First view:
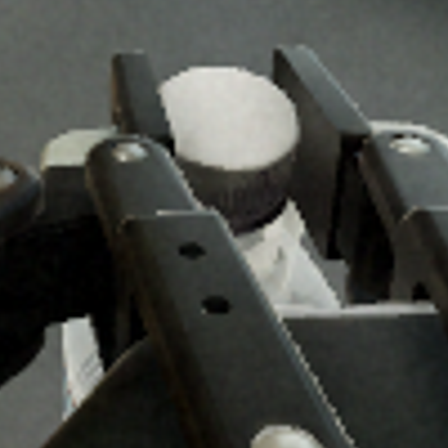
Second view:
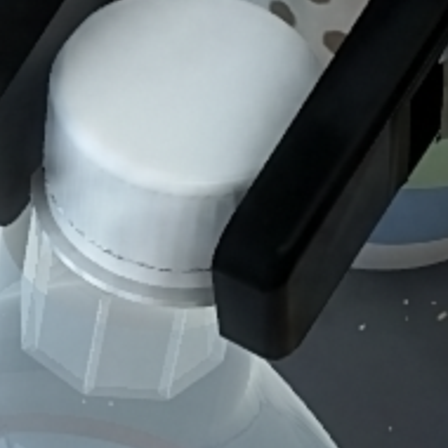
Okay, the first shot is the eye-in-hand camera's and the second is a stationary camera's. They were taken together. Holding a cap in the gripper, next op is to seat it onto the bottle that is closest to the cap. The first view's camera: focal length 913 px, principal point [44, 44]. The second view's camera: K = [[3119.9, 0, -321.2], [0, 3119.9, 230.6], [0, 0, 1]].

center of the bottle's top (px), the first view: [228, 208]
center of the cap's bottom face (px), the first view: [214, 178]
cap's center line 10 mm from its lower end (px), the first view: [220, 139]
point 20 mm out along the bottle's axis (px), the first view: [243, 142]
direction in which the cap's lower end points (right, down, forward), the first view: [0.01, 0.77, 0.64]
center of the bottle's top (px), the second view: [138, 233]
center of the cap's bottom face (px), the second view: [174, 199]
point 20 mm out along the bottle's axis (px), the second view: [168, 83]
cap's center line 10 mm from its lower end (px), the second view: [183, 128]
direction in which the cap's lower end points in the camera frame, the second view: [0.03, 0.65, 0.76]
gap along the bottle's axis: 7.9 mm
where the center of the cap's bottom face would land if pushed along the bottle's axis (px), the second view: [162, 256]
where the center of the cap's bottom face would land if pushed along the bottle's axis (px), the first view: [209, 203]
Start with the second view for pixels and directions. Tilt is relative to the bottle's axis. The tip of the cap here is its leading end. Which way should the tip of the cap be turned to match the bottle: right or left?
Left
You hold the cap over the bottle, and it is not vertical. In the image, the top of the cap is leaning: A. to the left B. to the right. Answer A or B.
A
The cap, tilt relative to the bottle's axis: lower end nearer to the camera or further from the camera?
further
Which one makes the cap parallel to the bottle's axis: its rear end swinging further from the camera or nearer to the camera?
further
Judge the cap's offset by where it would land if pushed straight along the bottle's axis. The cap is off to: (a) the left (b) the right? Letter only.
b
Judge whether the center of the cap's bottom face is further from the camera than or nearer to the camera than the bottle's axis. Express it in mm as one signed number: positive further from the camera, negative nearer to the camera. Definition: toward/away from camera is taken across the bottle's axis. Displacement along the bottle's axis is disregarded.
-2.6
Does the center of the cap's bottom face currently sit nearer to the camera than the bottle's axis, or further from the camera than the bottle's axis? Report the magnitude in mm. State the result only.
nearer, 2.6 mm
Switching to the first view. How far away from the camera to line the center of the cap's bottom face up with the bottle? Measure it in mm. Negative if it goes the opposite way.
-0.2
